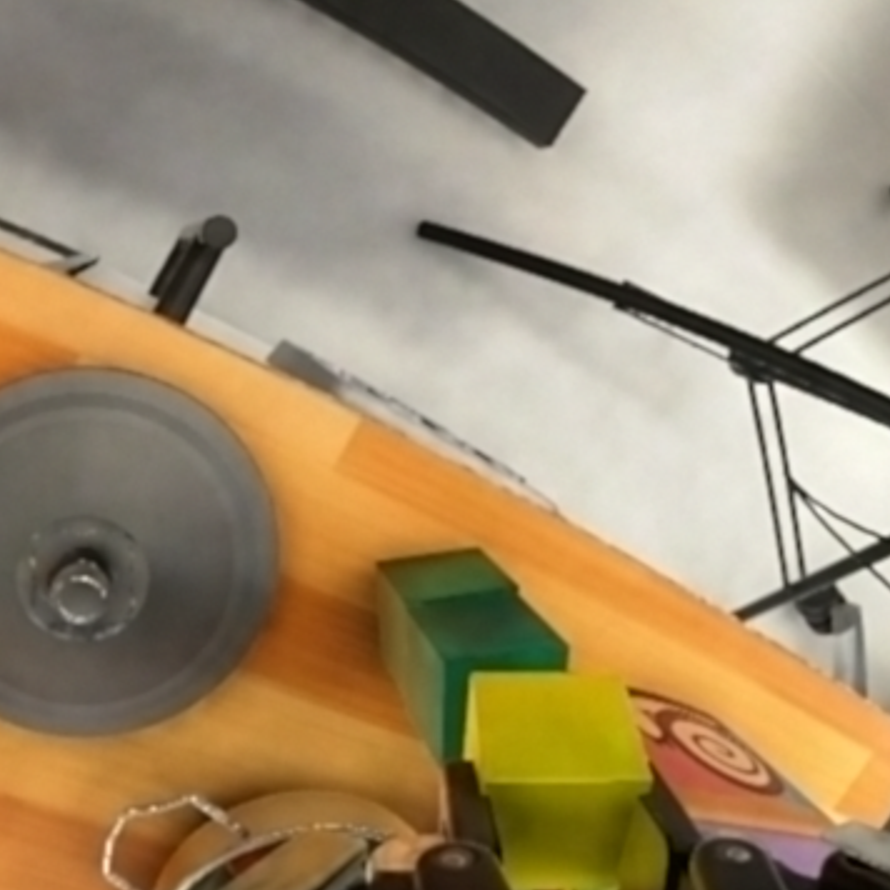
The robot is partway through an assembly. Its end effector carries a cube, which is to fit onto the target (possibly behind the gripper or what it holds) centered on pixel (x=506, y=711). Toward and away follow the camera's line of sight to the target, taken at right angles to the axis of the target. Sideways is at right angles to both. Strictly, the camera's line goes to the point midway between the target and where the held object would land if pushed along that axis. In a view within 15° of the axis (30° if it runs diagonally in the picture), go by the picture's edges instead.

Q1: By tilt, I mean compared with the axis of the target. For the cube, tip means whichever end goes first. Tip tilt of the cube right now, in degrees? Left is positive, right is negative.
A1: -19°

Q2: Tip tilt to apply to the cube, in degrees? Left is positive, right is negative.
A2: +19°

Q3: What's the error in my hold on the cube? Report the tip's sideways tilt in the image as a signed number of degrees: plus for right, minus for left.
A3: 19°

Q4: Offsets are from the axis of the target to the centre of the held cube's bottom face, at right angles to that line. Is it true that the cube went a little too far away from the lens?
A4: No
